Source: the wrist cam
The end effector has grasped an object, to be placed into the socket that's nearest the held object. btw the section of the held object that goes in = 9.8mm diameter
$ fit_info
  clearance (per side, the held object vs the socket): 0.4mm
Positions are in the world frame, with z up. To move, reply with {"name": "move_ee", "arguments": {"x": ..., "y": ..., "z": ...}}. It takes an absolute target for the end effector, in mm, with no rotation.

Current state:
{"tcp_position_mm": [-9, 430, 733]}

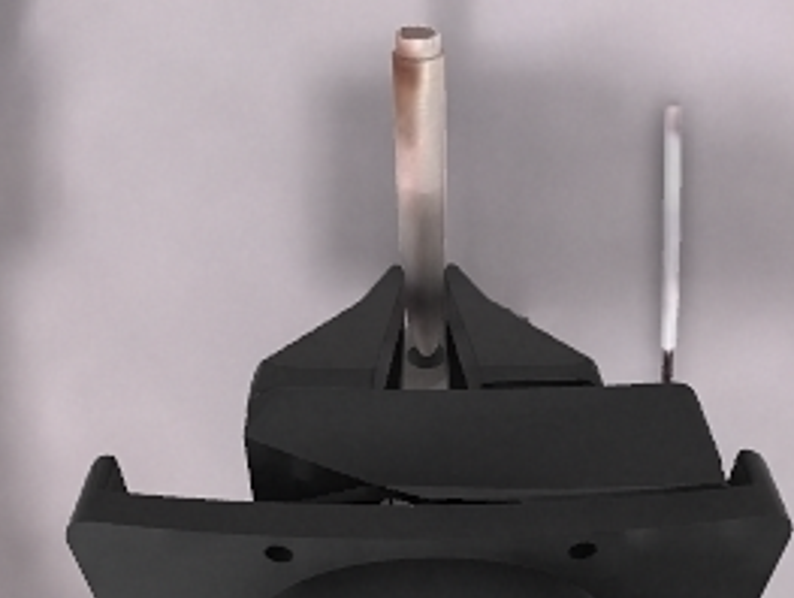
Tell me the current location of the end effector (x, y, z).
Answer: [-9, 430, 733]
